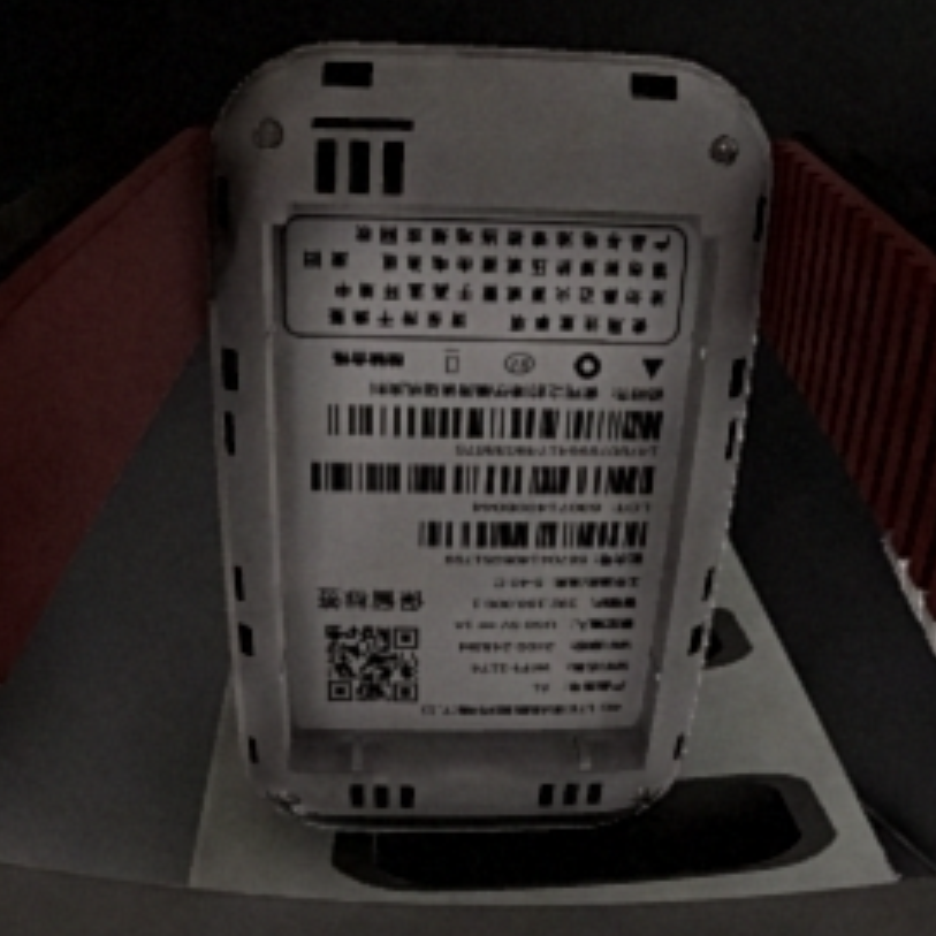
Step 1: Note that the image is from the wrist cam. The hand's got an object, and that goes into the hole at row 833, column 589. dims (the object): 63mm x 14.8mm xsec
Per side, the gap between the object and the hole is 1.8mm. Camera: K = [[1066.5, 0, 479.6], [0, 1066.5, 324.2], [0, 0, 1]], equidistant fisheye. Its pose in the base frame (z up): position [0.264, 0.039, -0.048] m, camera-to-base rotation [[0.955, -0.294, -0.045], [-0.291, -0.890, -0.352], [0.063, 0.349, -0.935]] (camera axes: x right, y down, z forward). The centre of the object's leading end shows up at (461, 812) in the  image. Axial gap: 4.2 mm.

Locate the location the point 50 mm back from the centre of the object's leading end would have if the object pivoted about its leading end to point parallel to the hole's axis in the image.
(471, 535)
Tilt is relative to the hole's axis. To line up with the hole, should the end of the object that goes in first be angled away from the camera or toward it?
away
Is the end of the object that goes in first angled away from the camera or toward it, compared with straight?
toward
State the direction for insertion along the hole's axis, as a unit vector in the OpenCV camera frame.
[-0.04, 0.94, 0.35]
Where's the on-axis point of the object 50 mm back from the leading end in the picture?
(475, 529)
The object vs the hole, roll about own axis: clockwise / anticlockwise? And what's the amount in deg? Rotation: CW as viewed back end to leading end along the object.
0°
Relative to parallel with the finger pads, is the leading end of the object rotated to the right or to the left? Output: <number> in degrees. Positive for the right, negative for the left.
-1
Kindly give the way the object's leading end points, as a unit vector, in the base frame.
[-0.34, -0.94, 0.03]
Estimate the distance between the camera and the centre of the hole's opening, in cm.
17.0 cm
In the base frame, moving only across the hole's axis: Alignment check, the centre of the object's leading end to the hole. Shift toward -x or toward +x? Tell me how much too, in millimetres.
+x, 19 mm
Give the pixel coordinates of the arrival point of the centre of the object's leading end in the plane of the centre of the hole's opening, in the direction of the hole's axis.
(460, 830)
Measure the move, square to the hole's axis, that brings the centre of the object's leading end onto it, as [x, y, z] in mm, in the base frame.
[18.6, -6.4, 1.5]
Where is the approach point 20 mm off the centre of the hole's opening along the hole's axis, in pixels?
(603, 740)
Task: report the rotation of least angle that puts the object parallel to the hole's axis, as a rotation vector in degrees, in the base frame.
[2, -1, 1]
